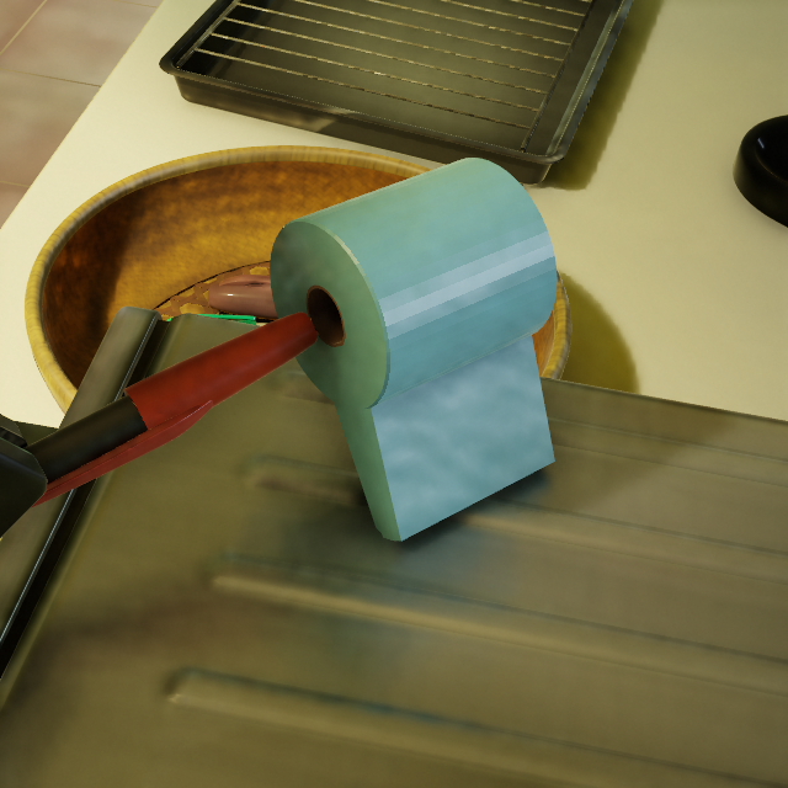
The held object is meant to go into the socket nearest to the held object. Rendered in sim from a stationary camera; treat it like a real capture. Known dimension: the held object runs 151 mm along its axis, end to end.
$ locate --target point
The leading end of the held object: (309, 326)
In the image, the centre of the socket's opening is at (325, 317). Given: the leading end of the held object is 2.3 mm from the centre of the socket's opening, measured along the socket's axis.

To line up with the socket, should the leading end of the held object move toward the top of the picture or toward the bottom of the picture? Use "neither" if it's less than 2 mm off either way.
neither

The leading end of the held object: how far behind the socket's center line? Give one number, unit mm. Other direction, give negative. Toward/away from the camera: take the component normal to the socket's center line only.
3

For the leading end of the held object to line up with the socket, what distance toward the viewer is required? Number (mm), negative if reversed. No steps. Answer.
3

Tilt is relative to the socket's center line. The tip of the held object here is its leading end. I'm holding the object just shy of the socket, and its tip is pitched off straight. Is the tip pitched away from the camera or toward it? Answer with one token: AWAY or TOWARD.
TOWARD

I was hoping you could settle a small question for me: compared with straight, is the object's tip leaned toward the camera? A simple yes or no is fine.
Yes

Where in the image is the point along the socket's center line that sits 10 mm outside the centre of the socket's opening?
(282, 334)

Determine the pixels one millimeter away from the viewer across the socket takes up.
2.5

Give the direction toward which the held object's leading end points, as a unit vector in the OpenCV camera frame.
[0.85, -0.46, 0.26]

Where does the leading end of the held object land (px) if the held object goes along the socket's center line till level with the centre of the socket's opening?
(319, 322)

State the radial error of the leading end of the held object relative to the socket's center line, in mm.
3 mm
